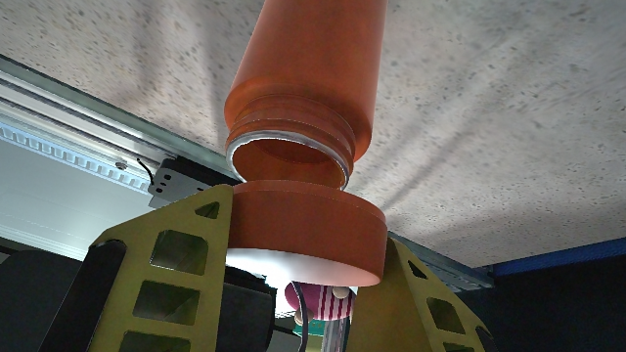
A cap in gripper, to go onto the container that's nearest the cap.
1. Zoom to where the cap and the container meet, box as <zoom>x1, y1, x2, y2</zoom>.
<zoom>180, 30, 500, 350</zoom>
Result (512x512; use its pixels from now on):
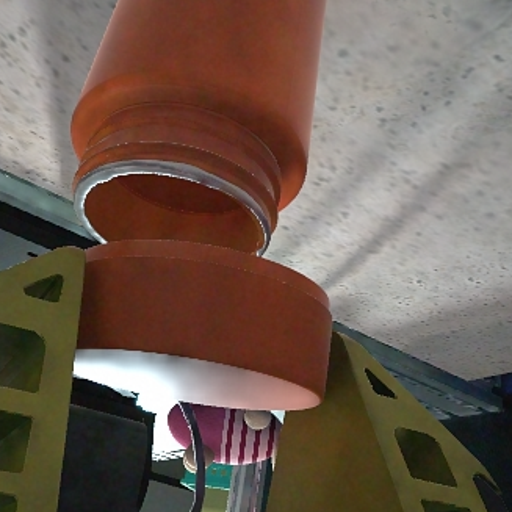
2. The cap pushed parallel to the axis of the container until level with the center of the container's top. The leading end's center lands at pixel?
(211, 237)
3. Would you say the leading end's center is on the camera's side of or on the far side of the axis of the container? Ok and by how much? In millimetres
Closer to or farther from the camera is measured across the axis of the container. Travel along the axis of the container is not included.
far side, 0.2 mm
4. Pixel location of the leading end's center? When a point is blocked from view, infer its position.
(200, 290)
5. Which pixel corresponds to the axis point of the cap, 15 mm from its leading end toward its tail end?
(188, 366)
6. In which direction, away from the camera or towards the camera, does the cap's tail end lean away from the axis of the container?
away
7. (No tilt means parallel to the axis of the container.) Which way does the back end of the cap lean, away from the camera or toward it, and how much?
Away from the camera, 7 degrees.
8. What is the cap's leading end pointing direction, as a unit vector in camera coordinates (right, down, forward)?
[0.15, -0.91, 0.39]
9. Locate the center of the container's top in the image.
(170, 227)
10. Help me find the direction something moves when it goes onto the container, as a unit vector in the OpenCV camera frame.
[0.17, -0.84, 0.51]
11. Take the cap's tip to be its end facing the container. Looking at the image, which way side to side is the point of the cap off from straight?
Left
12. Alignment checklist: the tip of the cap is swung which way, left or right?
left
